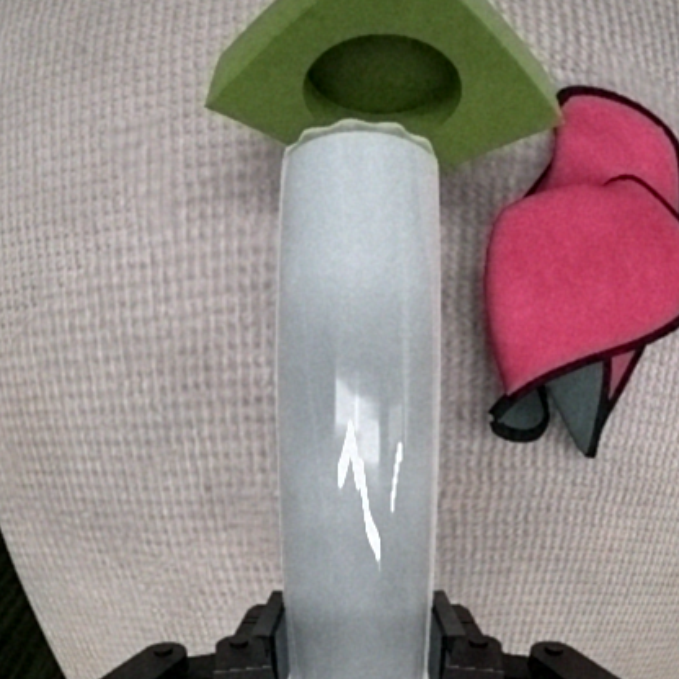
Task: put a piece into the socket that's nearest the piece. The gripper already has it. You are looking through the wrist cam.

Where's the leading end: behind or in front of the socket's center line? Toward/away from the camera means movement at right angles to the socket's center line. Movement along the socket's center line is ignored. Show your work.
Leading end at [360, 156], socket at [382, 92]
Gap along the axis ≈ 30.2 mm
Pushed straight in, it lands at [360, 98]
Its miss has a component of 5.2 px away from the viewer
Scale that way ≈ 2.09 px/mm
Offset = 5.2 / 2.09 = 2.5 mm
Final answer: Behind

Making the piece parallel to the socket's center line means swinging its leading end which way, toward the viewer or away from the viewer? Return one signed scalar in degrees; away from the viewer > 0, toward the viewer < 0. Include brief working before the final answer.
If it were straight, the piece would be seen about 46° from end-on
It's seen about 60° from end-on
Its tail end leans 60 - 46 = 14° away from the viewer, so its leading end points toward the viewer
Final answer: 14

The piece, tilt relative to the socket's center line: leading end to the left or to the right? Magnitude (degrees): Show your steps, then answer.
Leading end at [360, 156]
50 mm back along its center line: [358, 309]
If it were straight, that would be at [360, 295]
The difference has a component of 3.2 px to the left
At about 3.75 px/mm, that's 3.2 / 3.75 = 0.9 mm
Its tail end leans asin(0.9 / 50) = 1° that way, so its leading end points to the right
Final answer: Right, 1°
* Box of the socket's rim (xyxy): [303, 33, 461, 142]
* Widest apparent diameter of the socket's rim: 159 px
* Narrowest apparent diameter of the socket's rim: 108 px
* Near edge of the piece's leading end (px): [356, 117]
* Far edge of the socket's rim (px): [382, 142]
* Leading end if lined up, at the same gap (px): [384, 151]
